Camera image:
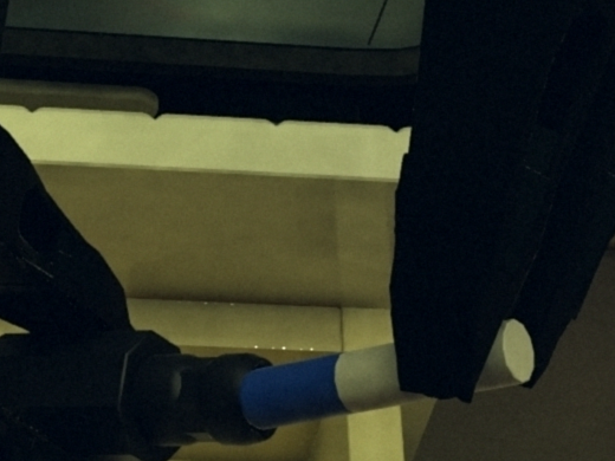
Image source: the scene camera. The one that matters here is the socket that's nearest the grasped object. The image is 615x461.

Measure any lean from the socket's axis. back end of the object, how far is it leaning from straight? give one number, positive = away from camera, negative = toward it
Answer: -3.8°
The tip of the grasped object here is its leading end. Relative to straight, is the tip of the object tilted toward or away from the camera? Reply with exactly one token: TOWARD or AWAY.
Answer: AWAY
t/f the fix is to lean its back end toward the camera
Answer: false
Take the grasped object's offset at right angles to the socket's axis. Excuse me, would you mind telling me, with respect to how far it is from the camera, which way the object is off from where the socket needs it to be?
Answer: Too near the camera
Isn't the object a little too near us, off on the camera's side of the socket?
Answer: Yes
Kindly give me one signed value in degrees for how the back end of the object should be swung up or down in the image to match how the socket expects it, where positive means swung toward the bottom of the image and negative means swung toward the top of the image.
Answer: +8.7°
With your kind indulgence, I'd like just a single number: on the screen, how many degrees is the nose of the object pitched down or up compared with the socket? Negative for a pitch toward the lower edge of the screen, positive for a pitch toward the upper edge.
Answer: -8.7°
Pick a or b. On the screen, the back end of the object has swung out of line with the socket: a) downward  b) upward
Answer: b
